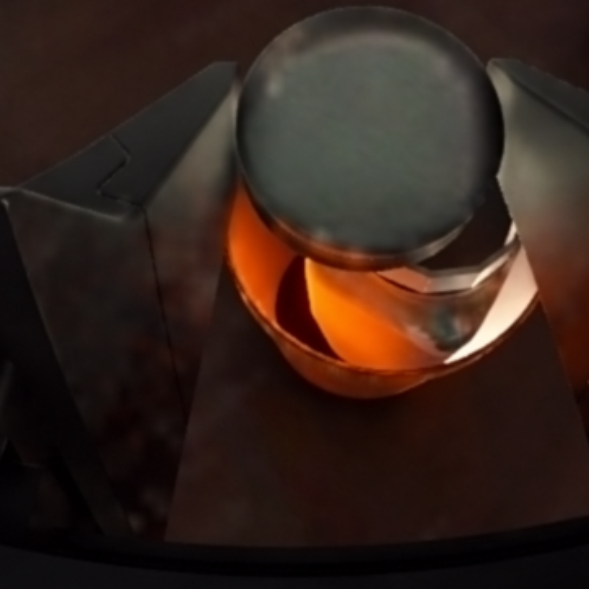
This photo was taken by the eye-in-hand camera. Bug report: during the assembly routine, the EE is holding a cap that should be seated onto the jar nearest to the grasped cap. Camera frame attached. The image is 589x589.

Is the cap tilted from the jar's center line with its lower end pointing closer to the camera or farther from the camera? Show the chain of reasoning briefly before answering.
Lower end at [365, 149]
10 mm back along its center line: [371, 125]
If it were straight, that would be at [369, 117]
The difference has a component of 7.2 px closer to the camera
At about 5.47 px/mm, that's 7.2 / 5.47 = 1.3 mm
Its back end leans asin(1.3 / 10) = 7° that way, so its lower end points farther from the camera
Answer: Farther
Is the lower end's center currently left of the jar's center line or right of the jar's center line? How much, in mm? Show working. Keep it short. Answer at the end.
Lower end at [365, 149], jar at [441, 189]
Gap along the axis ≈ 16.1 mm
Pushed straight on, it lands at [358, 192]
Its miss has a component of 79.6 px left
Scale that way ≈ 5.27 px/mm
Offset = 79.6 / 5.27 = 15.1 mm
Answer: Left, 15.1 mm
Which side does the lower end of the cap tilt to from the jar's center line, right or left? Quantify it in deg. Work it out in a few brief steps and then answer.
Lower end at [365, 149]
10 mm back along its center line: [371, 125]
If it were straight, that would be at [369, 117]
The difference has a component of 3.9 px right
At about 6.45 px/mm, that's 3.9 / 6.45 = 0.6 mm
Its back end leans asin(0.6 / 10) = 3° that way, so its lower end points left
Answer: Left, 3°
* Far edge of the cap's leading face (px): [396, 46]
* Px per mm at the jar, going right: 5.2
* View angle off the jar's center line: 28°
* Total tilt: 8°
